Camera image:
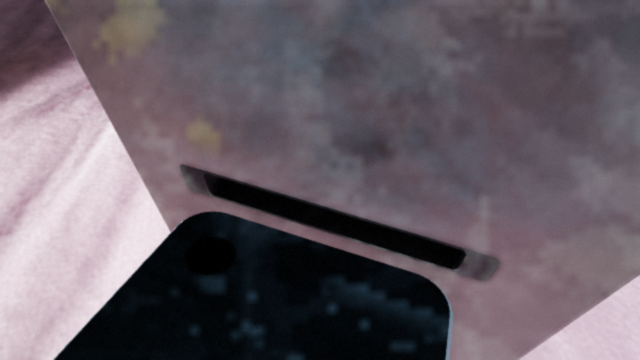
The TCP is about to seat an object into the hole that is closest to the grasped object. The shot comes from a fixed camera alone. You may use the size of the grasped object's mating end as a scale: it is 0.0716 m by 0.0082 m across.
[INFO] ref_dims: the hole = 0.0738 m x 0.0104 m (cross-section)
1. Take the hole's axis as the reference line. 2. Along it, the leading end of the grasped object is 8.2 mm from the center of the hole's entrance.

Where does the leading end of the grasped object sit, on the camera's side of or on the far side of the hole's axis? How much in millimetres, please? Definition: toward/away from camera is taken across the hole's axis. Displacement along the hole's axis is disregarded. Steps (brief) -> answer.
Leading end at [315, 249], hole at [325, 219]
Gap along the axis ≈ 8.2 mm
Pushed straight in, it lands at [325, 224]
Its miss has a component of 4.0 px away from the camera
Scale that way ≈ 1.88 px/mm
Offset = 4.0 / 1.88 = 2.1 mm
Answer: 2.1 mm to the far side
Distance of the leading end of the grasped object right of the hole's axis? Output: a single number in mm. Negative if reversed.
+0.6
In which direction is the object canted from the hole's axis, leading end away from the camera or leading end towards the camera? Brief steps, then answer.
If it were straight, the object would be seen about 63° from end-on
It's seen about 49° from end-on
Its back end leans 63 - 49 = 14° towards the camera, so its leading end points away from the camera
Answer: Away
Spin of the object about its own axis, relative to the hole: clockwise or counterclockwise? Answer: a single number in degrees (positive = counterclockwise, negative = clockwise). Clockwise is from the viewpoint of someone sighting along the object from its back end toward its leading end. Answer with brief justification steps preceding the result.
Across its leading end, its midline runs from [213, 216] to [431, 286]
Matched to the hole, that would run from [213, 216] to [431, 286]
So it's rolled about 0°
Answer: 0
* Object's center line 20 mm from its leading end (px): [286, 310]
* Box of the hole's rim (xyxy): [202, 172, 468, 270]
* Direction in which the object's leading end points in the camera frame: [0.32, -0.56, 0.76]
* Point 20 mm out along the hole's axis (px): [298, 284]
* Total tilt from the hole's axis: 14°
